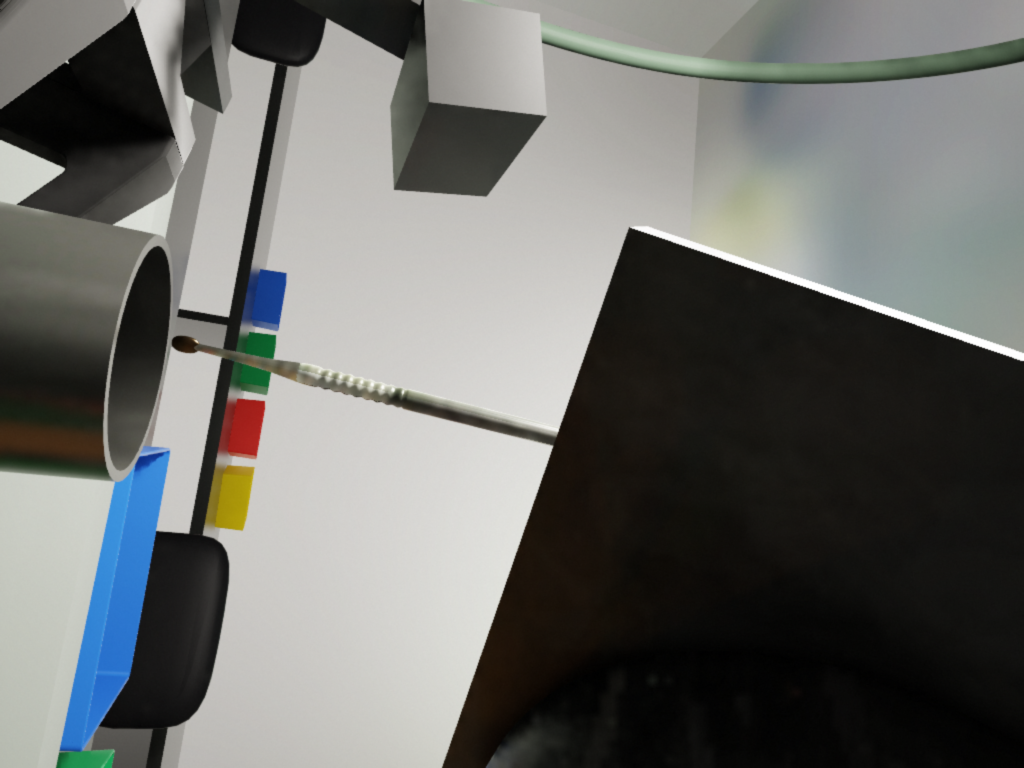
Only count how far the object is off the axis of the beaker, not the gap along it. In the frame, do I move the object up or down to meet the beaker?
down
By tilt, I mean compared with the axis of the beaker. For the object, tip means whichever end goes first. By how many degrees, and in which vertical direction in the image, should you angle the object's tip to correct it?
5° down
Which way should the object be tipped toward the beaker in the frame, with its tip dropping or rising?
dropping
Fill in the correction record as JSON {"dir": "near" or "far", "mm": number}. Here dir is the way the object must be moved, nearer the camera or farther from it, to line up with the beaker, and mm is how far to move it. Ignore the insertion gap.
{"dir": "near", "mm": 3}
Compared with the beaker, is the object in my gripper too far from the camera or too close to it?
It's too far from the camera.
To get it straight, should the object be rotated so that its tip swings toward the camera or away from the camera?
Toward the camera
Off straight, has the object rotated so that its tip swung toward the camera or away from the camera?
Away from the camera
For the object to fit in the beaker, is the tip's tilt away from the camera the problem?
Yes
